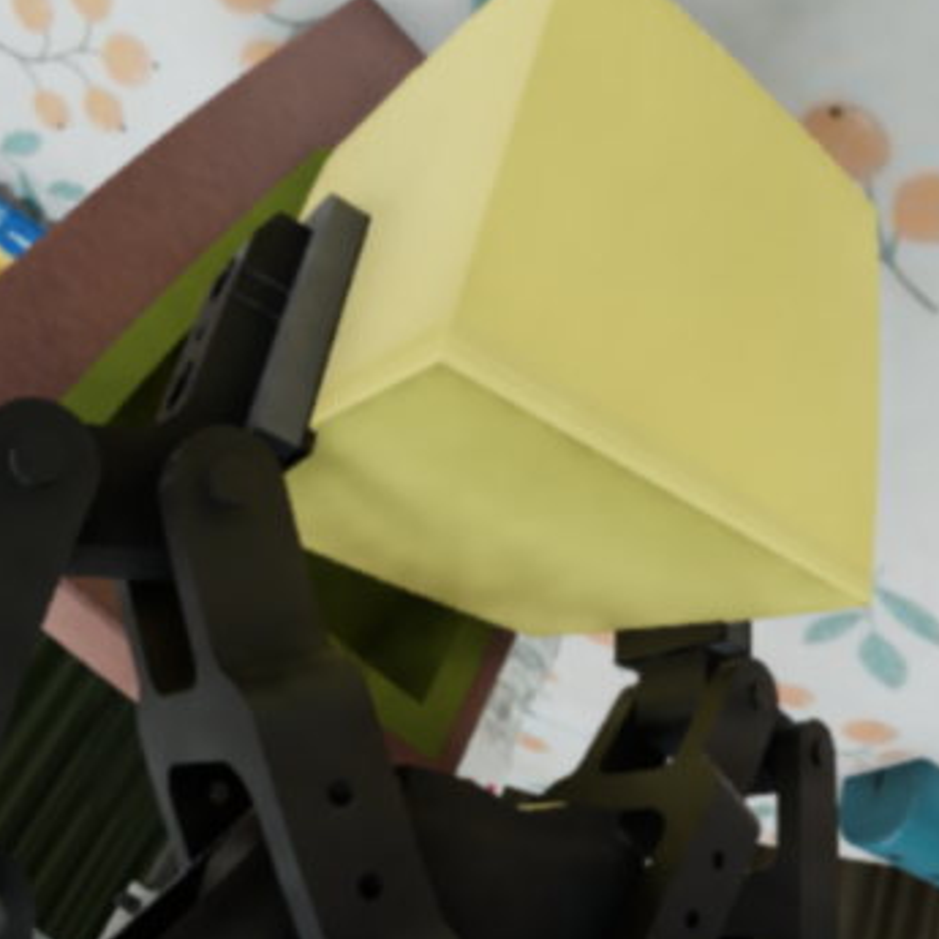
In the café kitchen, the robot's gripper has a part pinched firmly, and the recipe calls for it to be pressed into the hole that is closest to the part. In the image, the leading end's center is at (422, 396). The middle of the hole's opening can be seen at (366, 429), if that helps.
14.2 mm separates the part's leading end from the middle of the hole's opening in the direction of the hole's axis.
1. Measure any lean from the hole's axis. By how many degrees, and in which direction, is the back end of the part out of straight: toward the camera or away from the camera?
6.0°, toward the camera
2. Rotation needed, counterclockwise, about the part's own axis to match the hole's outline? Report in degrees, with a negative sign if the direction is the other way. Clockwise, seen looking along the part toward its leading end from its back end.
-17.2
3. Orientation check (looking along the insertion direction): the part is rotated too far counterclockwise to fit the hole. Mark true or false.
True
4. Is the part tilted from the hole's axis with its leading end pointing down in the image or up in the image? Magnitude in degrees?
up, 0.6°
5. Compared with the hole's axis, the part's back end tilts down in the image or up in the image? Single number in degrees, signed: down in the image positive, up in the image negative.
0.6
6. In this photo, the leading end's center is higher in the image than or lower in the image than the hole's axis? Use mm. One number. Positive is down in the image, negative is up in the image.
-1
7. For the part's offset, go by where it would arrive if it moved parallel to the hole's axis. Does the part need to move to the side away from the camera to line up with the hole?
No
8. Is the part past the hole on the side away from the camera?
Yes
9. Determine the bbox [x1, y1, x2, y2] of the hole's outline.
[96, 183, 554, 705]
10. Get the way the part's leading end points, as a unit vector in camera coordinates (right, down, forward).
[-0.62, 0.24, 0.75]
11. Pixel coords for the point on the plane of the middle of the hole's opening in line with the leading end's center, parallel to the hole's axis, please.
(378, 418)
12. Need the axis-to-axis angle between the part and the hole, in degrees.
6.1°
